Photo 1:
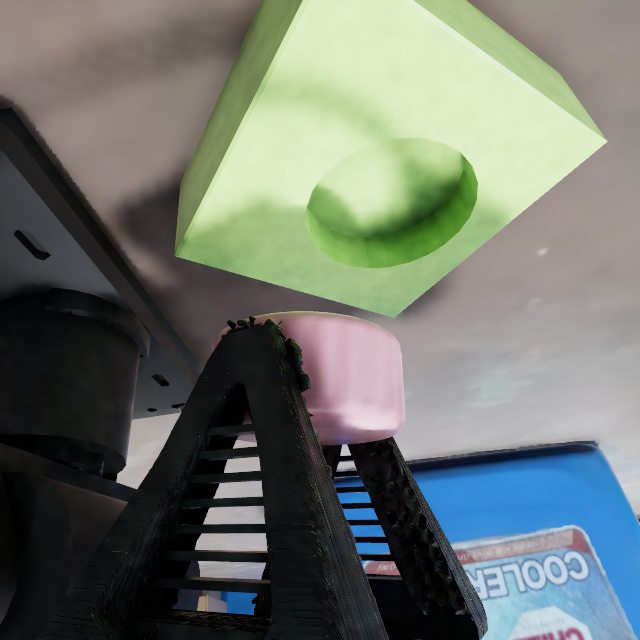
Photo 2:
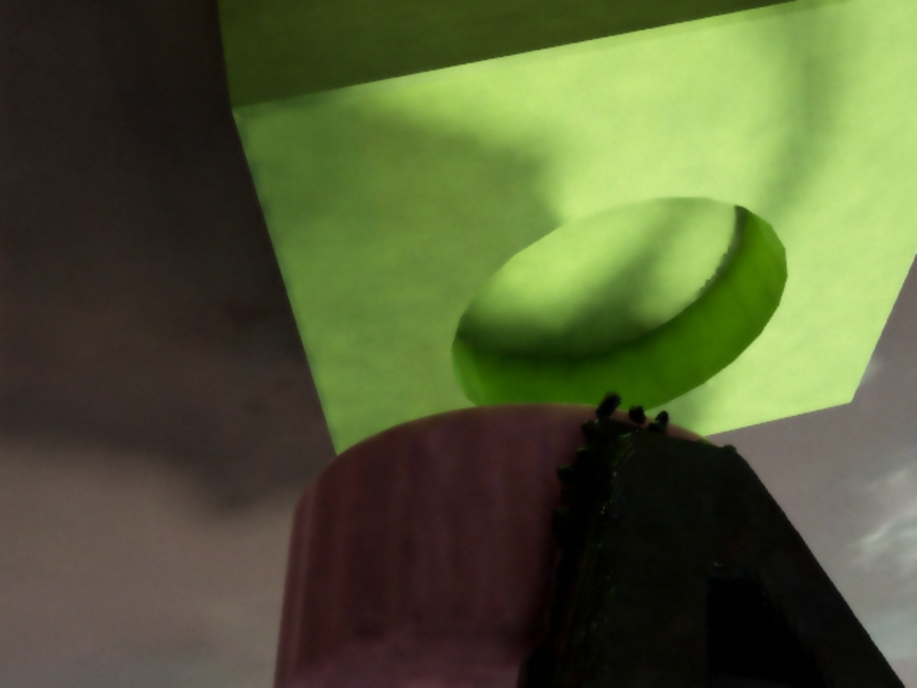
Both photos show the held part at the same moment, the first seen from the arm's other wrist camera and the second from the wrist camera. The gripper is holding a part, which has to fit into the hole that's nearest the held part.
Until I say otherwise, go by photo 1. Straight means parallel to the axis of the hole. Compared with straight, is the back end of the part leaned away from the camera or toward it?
Away from the camera
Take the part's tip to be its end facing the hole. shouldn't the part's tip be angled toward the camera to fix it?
no
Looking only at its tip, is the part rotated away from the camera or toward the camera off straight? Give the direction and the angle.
Toward the camera, 10°
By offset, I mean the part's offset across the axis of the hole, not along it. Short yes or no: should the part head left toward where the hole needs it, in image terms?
No
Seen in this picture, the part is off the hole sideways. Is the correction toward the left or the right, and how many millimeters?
Toward the right, 32.2 mm
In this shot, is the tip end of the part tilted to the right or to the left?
It's tilted to the right.
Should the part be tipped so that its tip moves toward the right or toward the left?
Its tip should move toward the left.
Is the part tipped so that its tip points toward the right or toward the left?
Its tip points toward the right.
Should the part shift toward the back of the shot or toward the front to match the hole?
Toward the front
